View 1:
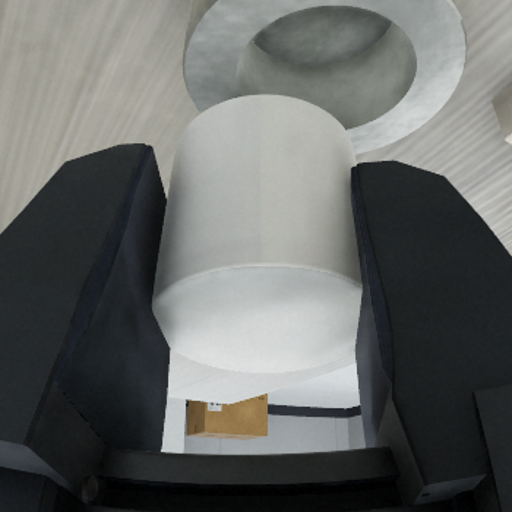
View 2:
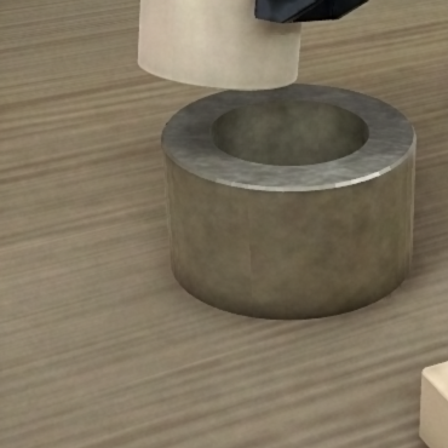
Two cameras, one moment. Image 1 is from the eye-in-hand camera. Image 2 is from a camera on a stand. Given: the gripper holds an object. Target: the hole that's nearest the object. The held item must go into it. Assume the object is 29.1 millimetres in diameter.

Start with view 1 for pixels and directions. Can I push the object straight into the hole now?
Not yet. Tilt the object's rear end 11° further from the camera, pivoting on its leading end. Move the object 11.2 mm to the right and 6.5 mm nearer to the camera. Then push it straight in.
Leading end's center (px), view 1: (264, 164)
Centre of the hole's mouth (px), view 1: (327, 76)
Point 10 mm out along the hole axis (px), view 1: (333, 123)
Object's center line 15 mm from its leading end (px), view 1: (265, 238)
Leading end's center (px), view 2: (218, 70)
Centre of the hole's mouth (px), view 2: (290, 131)
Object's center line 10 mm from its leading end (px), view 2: (221, 16)
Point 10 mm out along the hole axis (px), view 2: (289, 82)
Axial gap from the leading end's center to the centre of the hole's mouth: 12.4 mm
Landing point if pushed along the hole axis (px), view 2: (221, 131)
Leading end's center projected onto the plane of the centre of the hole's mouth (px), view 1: (264, 106)
